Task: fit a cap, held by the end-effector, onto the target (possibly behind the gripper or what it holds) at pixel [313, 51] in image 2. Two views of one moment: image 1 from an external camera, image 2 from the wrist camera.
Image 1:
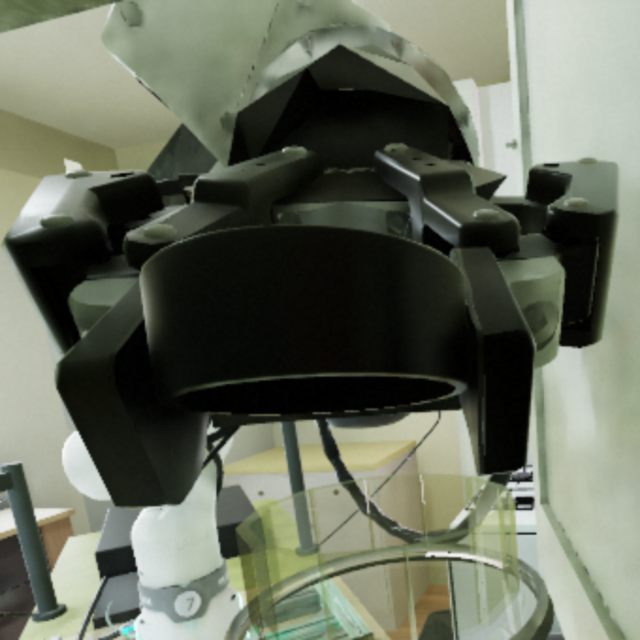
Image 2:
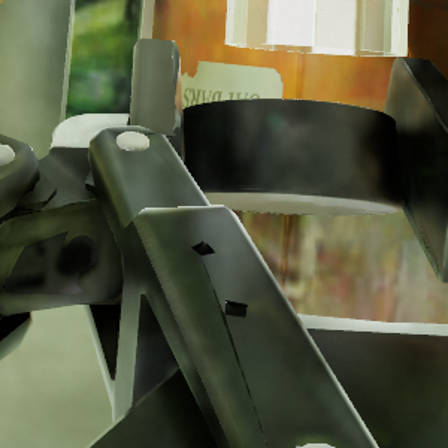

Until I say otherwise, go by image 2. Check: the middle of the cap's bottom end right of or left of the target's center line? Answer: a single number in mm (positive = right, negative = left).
-5

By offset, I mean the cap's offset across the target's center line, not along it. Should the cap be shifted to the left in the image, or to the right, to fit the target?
It should be shifted to the right.

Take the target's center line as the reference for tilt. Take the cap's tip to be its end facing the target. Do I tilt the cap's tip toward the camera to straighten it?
Yes.

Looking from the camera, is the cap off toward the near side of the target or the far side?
Near side

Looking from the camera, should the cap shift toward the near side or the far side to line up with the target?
Far side

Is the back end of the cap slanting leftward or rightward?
It slants rightward.

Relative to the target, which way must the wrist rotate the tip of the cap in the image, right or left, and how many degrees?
Right, 4.4 degrees
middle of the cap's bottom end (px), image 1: (323, 400)
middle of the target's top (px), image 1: (380, 504)
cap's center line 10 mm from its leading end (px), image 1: (318, 324)
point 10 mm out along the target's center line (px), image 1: (370, 424)
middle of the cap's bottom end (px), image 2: (283, 118)
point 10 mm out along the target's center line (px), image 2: (310, 104)
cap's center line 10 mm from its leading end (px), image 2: (284, 174)
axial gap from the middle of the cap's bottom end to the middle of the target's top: 13 mm
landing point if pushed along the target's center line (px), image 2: (287, 46)
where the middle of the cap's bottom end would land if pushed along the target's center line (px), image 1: (336, 494)

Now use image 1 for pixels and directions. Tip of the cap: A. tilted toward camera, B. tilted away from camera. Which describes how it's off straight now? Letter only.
A

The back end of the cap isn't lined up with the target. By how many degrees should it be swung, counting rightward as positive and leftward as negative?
-3.5°

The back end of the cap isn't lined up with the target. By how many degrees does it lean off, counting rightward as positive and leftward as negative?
+3.5°
